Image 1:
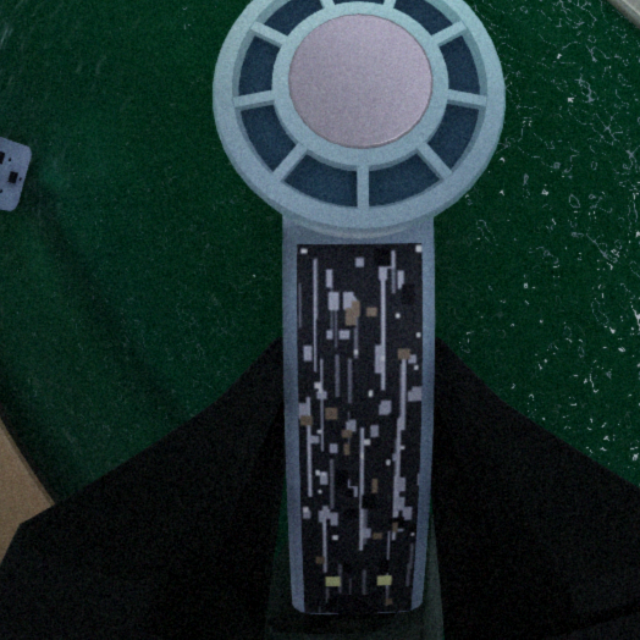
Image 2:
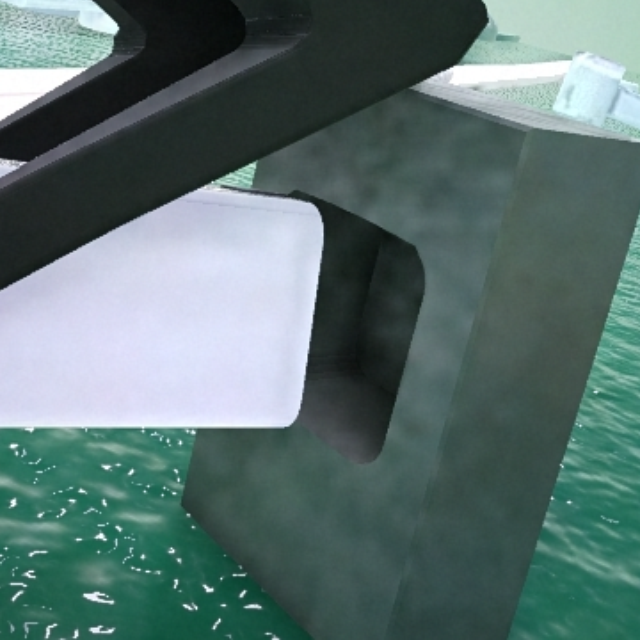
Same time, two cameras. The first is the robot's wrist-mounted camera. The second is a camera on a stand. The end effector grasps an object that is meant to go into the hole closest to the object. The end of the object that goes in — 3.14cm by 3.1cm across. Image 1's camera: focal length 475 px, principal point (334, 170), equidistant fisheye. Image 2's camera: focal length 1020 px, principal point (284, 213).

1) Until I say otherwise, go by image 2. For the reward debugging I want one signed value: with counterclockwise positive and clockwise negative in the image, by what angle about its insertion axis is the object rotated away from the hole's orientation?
11°

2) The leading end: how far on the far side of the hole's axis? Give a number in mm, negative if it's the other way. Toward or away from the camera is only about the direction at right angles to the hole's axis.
5.8

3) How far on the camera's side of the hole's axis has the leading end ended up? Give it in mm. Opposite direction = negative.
-5.8

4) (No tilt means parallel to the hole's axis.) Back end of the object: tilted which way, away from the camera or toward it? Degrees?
Away from the camera, 12°

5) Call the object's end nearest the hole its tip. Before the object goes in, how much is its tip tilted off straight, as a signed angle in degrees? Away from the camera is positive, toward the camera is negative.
-12°

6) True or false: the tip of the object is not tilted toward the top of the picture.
True
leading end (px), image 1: (356, 579)
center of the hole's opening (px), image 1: (337, 596)
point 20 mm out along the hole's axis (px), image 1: (320, 542)
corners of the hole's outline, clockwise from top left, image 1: (297, 566), (404, 559), (391, 631), (261, 631)
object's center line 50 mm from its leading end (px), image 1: (357, 413)
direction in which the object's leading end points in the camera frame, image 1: [0.01, 0.98, -0.18]
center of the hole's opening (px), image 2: (325, 320)
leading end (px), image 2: (261, 299)
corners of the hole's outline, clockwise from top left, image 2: (281, 179), (435, 252), (374, 479), (236, 376)
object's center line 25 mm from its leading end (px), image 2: (93, 287)
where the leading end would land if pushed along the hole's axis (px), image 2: (298, 297)
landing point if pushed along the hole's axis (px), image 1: (361, 597)
